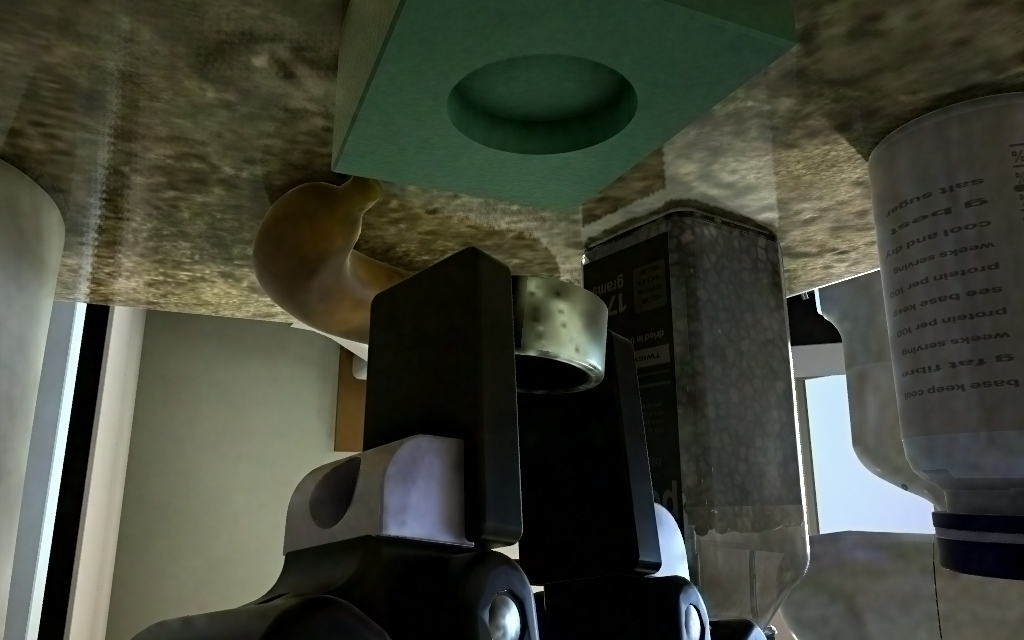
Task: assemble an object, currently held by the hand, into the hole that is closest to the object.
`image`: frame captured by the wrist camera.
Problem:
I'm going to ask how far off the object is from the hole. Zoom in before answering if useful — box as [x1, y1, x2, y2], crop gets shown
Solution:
[280, 0, 820, 540]
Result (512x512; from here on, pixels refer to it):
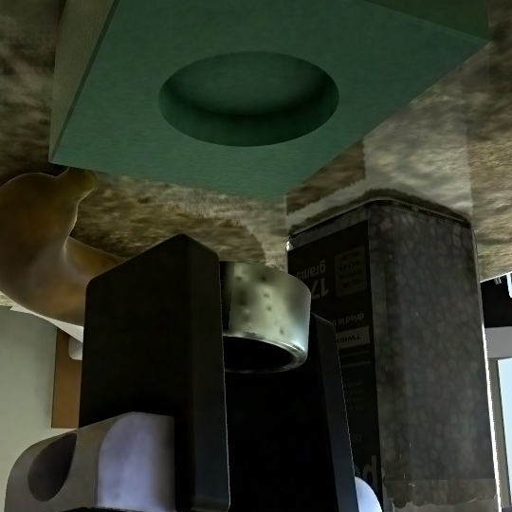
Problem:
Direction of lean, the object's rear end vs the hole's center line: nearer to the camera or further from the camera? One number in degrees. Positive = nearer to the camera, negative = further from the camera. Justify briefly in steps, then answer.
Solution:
Leading end at (236, 289)
10 mm back along its center line: (230, 348)
If it were straight, that would be at (237, 350)
The difference has a component of 1.2 px nearer to the camera
At about 1.04 px/mm, that's 1.2 / 1.04 = 1.2 mm
Its rear end leans asin(1.2 / 10) = 7° that way, so its leading end points further from the camera
Answer: +7
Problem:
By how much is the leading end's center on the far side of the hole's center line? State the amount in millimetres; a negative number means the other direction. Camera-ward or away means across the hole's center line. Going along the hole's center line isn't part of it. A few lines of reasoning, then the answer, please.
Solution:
Leading end at (236, 289), hole at (248, 105)
Gap along the axis ≈ 30.5 mm
Pushed straight in, it lands at (236, 118)
Its miss has a component of 13.6 px further from the camera
Scale that way ≈ 3.03 px/mm
Offset = 13.6 / 3.03 = 4.5 mm
Answer: +4.5
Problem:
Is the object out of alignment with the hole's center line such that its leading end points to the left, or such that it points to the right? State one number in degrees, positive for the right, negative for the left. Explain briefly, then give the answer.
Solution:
Leading end at (236, 289)
10 mm back along its center line: (230, 348)
If it were straight, that would be at (237, 350)
The difference has a component of 6.2 px to the left
At about 6.34 px/mm, that's 6.2 / 6.34 = 1.0 mm
Its rear end leans asin(1.0 / 10) = 6° that way, so its leading end points to the right
Answer: +6
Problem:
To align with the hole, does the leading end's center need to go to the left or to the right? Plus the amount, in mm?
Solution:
Right, 2.0 mm
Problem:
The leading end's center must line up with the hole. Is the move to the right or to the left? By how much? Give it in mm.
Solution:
Right, 2.0 mm
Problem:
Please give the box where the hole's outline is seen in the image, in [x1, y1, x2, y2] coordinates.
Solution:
[157, 51, 339, 146]
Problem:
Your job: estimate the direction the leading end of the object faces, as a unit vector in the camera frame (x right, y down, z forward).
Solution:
[0.10, -0.94, 0.33]
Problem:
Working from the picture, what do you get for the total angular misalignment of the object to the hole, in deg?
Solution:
8°
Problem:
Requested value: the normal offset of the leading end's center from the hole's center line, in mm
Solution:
4.9 mm
